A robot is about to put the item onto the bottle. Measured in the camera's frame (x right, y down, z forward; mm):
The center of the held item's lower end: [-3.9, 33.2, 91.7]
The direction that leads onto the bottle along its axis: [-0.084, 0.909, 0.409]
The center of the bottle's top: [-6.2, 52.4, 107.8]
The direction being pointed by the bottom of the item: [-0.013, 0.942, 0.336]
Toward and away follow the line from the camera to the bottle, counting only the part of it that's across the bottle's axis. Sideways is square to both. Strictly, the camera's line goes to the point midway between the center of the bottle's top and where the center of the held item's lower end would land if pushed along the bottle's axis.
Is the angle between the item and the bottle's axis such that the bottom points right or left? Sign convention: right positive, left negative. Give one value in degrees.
+4
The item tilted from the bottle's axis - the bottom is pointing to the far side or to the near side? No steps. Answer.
Near side
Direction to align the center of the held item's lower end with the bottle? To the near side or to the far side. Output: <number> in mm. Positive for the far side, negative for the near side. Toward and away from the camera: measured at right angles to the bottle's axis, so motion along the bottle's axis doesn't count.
+6.8
